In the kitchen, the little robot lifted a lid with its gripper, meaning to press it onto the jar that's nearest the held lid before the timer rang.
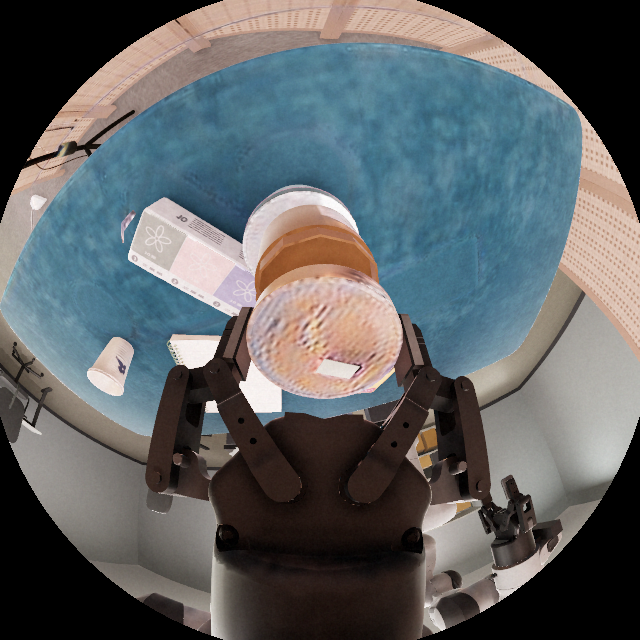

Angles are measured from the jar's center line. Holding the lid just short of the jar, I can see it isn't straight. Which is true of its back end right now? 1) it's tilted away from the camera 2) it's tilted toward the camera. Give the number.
2
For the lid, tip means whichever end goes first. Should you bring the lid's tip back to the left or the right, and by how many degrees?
The left, 7°
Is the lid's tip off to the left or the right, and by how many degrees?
The right, 7°
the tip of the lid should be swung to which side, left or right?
left
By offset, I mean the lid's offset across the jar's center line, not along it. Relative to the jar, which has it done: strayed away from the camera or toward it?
away
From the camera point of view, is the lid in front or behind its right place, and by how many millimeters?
Behind, 12 mm
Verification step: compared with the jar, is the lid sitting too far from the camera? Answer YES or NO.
YES
